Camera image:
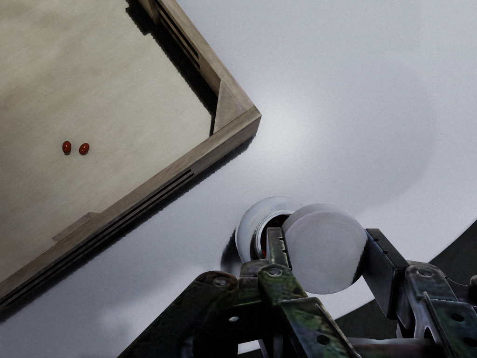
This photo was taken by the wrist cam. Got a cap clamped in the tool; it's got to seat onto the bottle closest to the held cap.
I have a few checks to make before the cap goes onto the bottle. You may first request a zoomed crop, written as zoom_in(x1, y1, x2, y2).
zoom_in(210, 150, 400, 340)
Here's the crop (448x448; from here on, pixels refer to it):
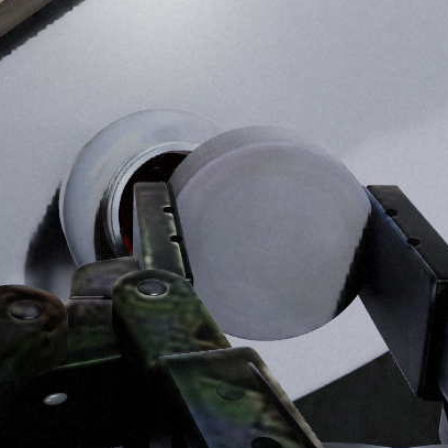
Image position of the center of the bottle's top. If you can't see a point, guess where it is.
(182, 215)
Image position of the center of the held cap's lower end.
(258, 222)
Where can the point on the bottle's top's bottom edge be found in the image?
(184, 290)
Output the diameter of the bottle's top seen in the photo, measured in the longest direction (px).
147
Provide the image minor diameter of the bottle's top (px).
141
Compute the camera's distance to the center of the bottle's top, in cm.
20.9 cm
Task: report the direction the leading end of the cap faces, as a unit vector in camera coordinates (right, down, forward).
[0.01, -0.21, 0.98]
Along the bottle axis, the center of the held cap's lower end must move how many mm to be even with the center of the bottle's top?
Hard to tell from nearly end-on: roughly 19 to 41 mm. A look from the side would settle it.
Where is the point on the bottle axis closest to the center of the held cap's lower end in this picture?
(213, 223)
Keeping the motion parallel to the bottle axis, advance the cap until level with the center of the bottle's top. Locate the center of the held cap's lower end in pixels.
(219, 214)
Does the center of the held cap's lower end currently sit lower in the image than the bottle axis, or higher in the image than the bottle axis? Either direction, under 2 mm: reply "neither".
neither
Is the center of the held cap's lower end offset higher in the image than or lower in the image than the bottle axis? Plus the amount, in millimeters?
0.2 mm higher
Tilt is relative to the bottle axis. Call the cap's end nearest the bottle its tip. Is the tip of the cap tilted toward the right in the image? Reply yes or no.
yes
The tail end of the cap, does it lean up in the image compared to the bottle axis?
no
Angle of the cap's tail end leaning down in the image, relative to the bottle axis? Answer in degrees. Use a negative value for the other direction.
+19.7
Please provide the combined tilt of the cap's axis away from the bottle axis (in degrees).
19.9
